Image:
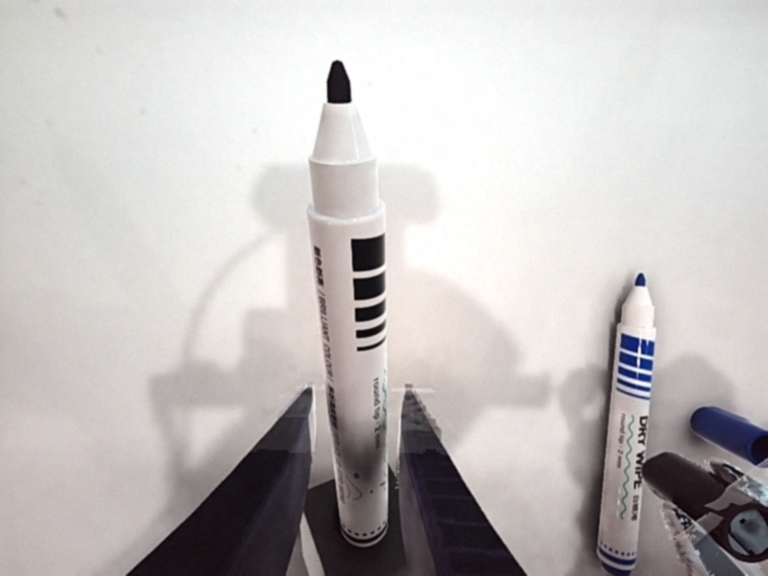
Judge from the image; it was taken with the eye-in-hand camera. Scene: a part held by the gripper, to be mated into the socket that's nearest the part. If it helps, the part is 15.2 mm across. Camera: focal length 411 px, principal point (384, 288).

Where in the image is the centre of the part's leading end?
(364, 530)
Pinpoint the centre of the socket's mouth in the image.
(357, 516)
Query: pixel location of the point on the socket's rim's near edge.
(355, 541)
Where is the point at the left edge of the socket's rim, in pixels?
(332, 515)
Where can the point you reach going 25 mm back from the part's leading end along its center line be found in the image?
(362, 484)
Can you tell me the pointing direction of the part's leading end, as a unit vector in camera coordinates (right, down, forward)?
[0.01, 0.85, 0.53]
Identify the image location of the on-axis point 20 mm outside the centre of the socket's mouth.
(358, 479)
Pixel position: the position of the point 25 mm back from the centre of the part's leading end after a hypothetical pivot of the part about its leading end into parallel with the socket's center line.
(367, 482)
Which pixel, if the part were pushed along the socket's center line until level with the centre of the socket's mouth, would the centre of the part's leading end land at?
(364, 532)
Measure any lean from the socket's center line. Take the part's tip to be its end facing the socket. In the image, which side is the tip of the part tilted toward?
Right
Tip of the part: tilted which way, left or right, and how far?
3° to the right
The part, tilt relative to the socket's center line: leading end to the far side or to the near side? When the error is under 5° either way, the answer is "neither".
neither
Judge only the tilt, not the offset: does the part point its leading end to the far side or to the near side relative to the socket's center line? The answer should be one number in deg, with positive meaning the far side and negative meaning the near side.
1
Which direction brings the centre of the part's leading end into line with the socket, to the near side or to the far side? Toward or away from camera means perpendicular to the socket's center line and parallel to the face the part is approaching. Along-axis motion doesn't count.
Far side
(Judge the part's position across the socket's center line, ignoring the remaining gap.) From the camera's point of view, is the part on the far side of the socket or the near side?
The near side
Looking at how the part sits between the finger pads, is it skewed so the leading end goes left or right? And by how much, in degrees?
Right, 1°
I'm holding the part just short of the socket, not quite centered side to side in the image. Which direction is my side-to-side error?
Rightward.
